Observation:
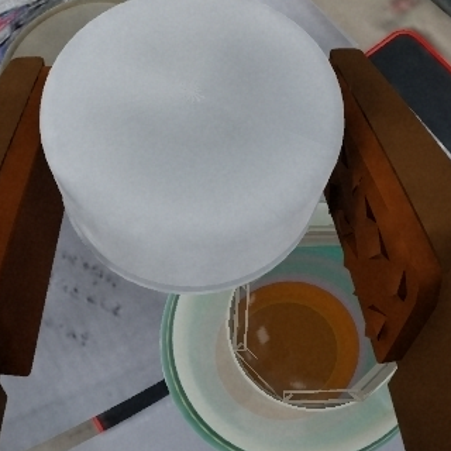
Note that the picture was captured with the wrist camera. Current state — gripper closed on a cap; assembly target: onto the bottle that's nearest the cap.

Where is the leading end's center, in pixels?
(191, 169)

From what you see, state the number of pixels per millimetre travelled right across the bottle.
7.9

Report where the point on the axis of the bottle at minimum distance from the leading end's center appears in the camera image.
(337, 301)

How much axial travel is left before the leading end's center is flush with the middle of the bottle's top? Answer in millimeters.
Unclear when looking along the axis: roughly 3 to 14 mm. A look from the side would settle it.

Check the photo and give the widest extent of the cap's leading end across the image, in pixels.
256 px

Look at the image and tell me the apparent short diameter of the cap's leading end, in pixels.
228 px

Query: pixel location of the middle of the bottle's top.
(326, 312)

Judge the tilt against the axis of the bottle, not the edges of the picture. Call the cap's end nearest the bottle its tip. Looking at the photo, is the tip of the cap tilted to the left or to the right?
To the left.

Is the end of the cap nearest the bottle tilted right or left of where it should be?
left

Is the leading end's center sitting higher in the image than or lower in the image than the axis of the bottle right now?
higher

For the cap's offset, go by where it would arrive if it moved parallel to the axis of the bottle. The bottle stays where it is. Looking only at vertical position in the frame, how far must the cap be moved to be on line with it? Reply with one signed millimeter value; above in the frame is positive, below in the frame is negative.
-17 mm

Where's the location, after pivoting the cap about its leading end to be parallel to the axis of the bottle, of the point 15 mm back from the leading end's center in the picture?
(167, 110)

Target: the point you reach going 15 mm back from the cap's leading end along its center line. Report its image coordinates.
(192, 98)

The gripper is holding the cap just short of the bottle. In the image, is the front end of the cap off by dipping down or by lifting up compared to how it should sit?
down
